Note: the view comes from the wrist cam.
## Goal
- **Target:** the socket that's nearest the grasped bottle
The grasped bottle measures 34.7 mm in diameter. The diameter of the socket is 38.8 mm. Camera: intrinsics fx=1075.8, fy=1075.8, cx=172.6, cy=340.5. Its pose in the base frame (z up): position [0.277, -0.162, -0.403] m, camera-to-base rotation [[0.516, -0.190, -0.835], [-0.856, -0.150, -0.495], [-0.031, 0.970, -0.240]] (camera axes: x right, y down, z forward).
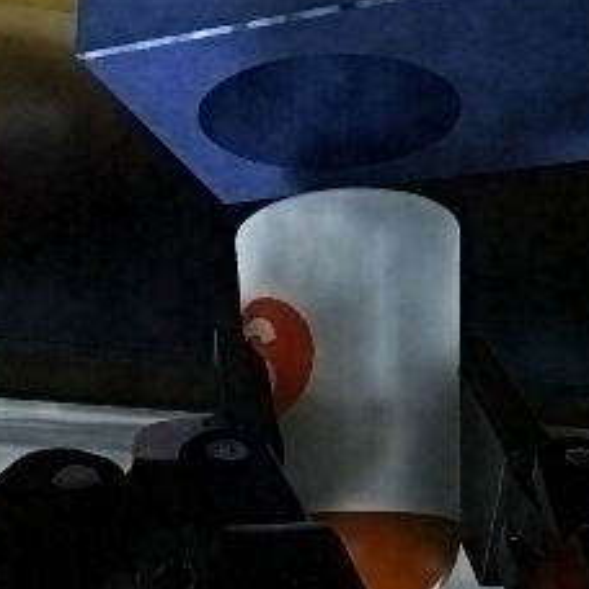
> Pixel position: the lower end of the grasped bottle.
[345, 234]
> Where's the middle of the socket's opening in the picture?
[327, 118]
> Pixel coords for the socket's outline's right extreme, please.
[461, 113]
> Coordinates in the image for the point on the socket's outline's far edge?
[328, 169]
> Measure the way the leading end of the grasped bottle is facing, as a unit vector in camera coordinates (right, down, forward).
[0.02, -0.95, 0.31]
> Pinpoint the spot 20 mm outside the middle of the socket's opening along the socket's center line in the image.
[327, 245]
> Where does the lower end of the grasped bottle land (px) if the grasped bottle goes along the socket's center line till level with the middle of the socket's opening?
[345, 154]
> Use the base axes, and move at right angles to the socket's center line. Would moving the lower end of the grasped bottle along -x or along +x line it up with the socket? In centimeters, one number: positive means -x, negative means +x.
-0.85
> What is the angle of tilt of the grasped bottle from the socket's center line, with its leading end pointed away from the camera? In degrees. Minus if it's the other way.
4.3
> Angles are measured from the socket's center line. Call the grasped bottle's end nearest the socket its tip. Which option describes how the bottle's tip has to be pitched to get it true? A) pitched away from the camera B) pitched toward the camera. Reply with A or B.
B
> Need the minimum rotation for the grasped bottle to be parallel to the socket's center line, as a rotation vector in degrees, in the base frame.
[2, -4, 0]
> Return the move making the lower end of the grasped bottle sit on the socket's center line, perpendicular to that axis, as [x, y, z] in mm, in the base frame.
[8.5, 10.6, 0.0]
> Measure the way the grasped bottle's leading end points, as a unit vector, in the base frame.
[-0.07, -0.03, -1.00]
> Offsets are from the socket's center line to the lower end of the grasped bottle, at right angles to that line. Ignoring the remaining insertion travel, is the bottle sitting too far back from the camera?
Yes.
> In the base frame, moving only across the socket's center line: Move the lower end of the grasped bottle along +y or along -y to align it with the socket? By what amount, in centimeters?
+y, 1.06 cm
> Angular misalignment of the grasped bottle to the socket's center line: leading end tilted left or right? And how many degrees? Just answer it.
left, 1.4°
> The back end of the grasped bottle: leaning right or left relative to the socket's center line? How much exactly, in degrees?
right, 1.4°
